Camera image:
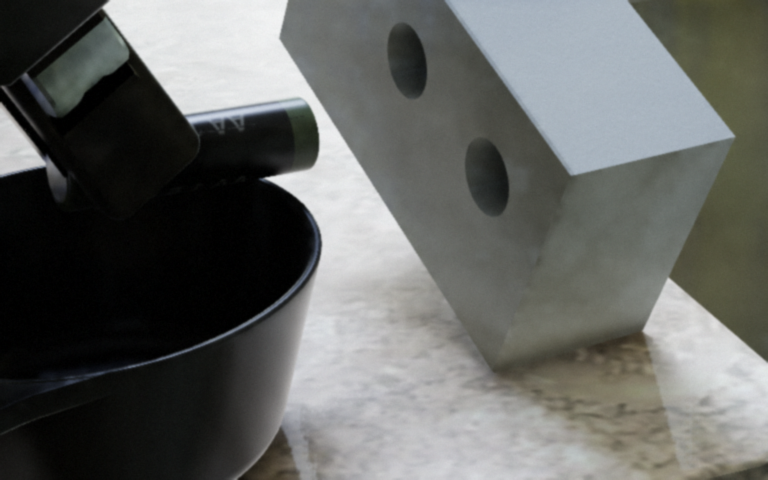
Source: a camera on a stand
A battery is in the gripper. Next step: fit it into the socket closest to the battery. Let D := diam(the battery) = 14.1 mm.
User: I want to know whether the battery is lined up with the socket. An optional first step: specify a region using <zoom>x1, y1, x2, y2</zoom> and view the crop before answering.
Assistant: <zoom>110, 0, 480, 370</zoom>
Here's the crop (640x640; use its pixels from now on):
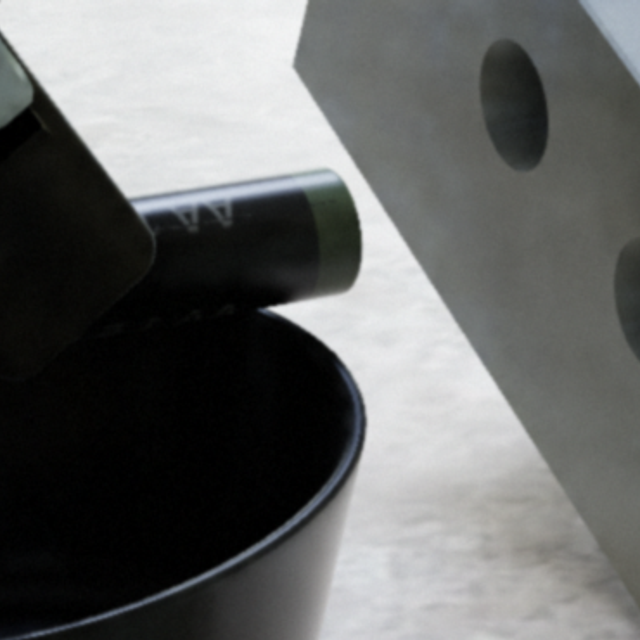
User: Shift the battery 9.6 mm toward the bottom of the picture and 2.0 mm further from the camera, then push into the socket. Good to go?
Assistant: Not yet. That move goes the wrong way. Swing the battery's rear end 2° toward the bottom of the picture, pivoting on its leading end. Shift the battery 9.6 mm toward the top of the picture and 2.0 mm further from the camera. Then push it straight in.
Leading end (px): (344,228)
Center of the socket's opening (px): (513,105)
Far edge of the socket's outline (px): (482,112)
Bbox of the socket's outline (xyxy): [480, 38, 548, 171]
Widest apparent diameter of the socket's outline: 136 px
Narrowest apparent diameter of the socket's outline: 64 px
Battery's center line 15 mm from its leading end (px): (220,248)
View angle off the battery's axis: 65°
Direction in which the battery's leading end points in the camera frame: [0.88, -0.17, 0.45]
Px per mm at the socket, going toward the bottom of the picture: 8.9
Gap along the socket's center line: 24.8 mm
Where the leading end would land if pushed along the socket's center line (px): (538,187)
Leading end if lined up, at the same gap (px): (319,144)
